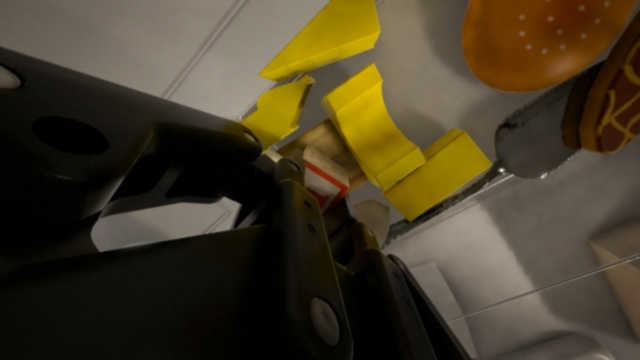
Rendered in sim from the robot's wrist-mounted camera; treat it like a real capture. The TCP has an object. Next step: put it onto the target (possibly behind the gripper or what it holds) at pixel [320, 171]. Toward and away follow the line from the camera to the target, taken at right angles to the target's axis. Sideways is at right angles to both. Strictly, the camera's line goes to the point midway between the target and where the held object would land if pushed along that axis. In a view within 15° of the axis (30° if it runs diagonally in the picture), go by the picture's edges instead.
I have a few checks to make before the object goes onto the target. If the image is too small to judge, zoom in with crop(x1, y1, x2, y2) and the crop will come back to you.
crop(210, 70, 380, 240)
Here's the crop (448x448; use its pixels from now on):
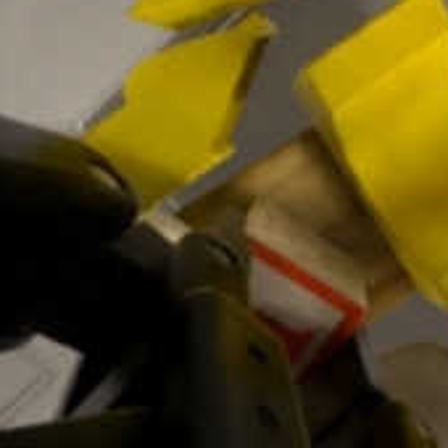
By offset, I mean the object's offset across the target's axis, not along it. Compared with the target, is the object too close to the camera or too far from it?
Too far
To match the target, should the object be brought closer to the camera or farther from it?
Closer
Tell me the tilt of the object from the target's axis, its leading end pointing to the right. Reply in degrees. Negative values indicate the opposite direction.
-4
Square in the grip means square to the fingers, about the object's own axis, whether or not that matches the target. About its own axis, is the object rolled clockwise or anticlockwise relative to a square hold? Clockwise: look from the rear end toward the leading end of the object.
anticlockwise
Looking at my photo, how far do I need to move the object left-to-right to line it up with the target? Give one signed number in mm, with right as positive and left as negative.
+2 mm
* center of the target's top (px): (291, 267)
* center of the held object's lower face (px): (278, 276)
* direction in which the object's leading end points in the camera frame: [0.05, -0.36, 0.93]
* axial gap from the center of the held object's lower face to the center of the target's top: 3 mm
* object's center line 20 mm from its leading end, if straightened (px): (265, 306)
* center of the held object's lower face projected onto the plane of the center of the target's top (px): (279, 272)
